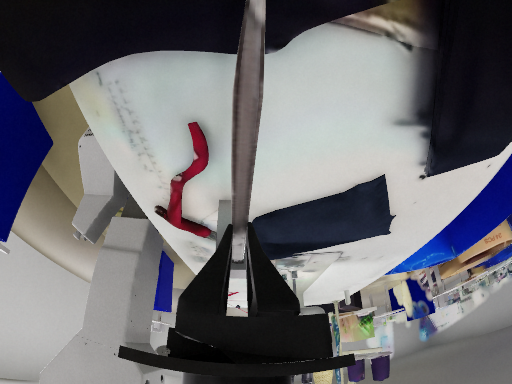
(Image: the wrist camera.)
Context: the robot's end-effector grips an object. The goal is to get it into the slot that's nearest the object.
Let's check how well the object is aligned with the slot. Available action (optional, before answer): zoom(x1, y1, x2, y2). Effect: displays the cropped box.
zoom(200, 200, 300, 300)
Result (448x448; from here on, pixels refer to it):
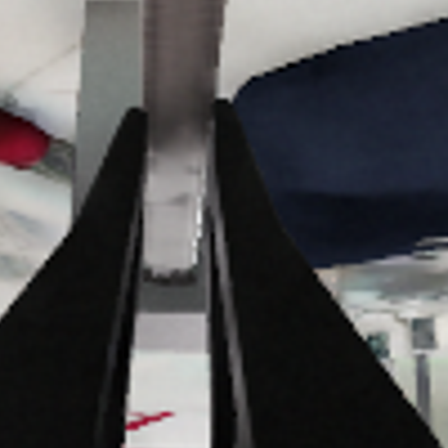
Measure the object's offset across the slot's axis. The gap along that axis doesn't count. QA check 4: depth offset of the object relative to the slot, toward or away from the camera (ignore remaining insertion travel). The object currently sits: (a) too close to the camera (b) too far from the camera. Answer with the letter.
a
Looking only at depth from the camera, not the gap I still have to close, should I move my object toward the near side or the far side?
Toward the far side.
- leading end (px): [170, 264]
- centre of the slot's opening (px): [169, 277]
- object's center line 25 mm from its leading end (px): [172, 224]
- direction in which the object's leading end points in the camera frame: [-0.09, 0.59, 0.80]
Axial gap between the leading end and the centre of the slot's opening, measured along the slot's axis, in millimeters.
Hard to tell from this far: roughly 0 to 22 mm. A closer look would help.
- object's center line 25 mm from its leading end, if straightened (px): [170, 222]
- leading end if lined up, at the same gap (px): [169, 255]
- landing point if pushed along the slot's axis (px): [170, 285]
